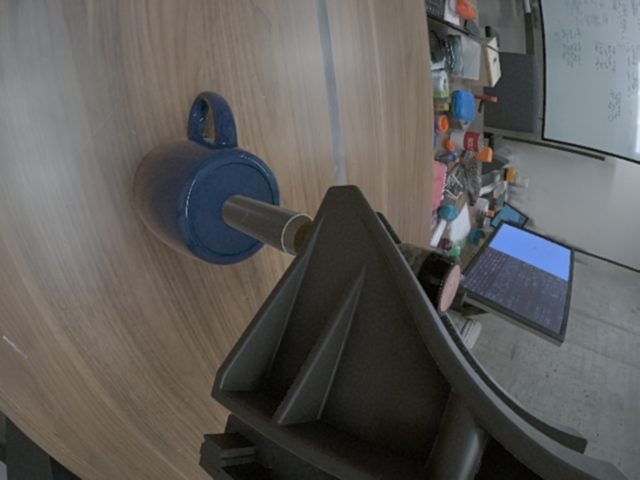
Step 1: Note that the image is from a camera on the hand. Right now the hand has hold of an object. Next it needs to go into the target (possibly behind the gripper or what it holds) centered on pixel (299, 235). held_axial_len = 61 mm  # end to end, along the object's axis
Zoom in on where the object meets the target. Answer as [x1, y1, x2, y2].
[240, 180, 340, 280]
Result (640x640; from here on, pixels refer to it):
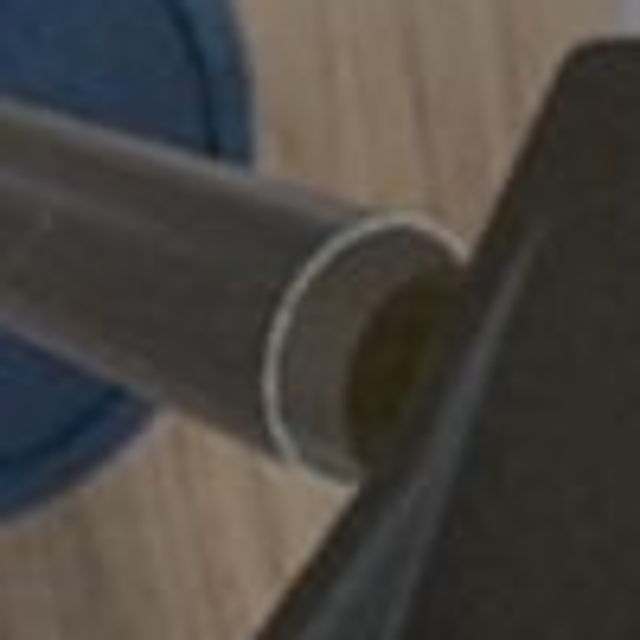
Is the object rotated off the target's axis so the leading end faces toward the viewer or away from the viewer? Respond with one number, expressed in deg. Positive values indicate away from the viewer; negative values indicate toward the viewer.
-1
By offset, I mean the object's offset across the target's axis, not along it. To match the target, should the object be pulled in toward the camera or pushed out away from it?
Pushed out
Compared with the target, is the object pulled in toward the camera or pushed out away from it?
Pulled in
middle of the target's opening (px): [382, 357]
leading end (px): [434, 380]
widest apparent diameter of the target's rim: 269 px
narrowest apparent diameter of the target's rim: 193 px
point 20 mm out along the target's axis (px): [600, 443]
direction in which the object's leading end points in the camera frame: [-0.71, -0.24, 0.66]
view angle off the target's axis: 44°
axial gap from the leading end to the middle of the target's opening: 7.4 mm
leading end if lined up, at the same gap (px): [457, 387]
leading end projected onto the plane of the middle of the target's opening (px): [359, 351]
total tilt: 2°
